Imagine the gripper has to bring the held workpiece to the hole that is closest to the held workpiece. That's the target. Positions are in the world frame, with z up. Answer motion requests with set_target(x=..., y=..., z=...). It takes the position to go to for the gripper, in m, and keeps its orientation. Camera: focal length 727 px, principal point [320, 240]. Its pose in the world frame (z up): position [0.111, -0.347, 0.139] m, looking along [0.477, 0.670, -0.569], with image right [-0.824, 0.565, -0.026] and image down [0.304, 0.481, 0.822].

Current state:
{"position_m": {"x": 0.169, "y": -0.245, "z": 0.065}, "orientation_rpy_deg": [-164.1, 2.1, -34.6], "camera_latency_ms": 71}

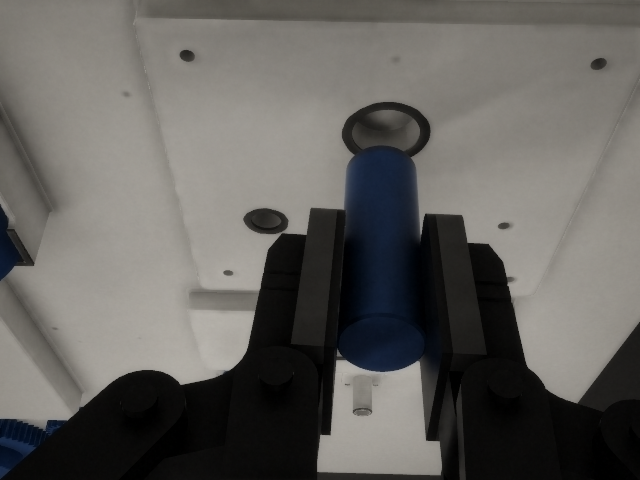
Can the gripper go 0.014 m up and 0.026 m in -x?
set_target(x=0.143, y=-0.245, z=0.079)
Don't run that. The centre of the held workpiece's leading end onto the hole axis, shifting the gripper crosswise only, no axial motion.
set_target(x=0.171, y=-0.239, z=0.065)
